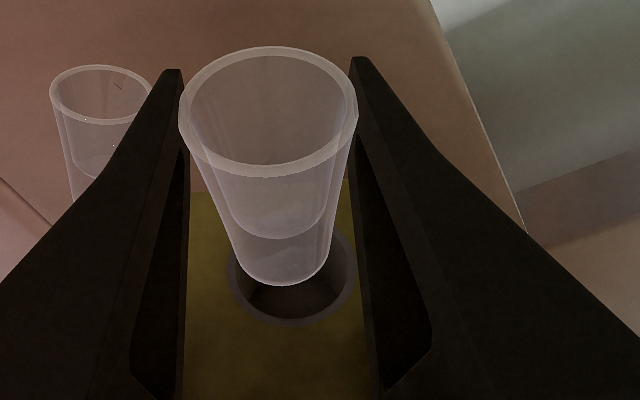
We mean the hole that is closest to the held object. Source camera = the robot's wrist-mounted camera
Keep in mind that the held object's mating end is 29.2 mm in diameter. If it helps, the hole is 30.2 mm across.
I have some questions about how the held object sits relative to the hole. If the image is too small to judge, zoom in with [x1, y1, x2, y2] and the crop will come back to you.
[120, 30, 430, 340]
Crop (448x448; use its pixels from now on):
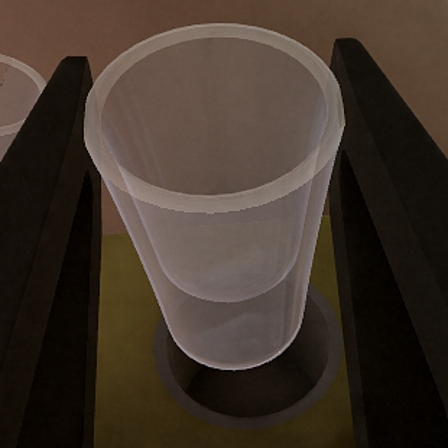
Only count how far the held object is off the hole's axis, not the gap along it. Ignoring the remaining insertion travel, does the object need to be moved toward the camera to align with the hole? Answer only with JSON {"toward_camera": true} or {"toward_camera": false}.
{"toward_camera": true}
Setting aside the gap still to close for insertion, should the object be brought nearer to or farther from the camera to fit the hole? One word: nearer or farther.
nearer
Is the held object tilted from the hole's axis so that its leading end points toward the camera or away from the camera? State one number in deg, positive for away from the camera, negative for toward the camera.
0
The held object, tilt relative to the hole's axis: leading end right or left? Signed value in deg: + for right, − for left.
1
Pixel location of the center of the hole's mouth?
(248, 341)
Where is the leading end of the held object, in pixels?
(235, 311)
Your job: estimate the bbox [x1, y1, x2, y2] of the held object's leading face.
[167, 256, 303, 372]
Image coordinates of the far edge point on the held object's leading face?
(232, 256)
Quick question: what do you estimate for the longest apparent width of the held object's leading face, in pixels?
137 px
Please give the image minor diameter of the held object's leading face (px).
116 px
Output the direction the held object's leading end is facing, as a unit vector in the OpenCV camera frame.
[0.00, 0.59, 0.81]
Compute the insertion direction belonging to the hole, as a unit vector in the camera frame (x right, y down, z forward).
[-0.02, 0.58, 0.81]
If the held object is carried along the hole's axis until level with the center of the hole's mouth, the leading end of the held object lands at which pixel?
(236, 329)
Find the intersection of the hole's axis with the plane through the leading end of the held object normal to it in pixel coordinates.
(247, 322)
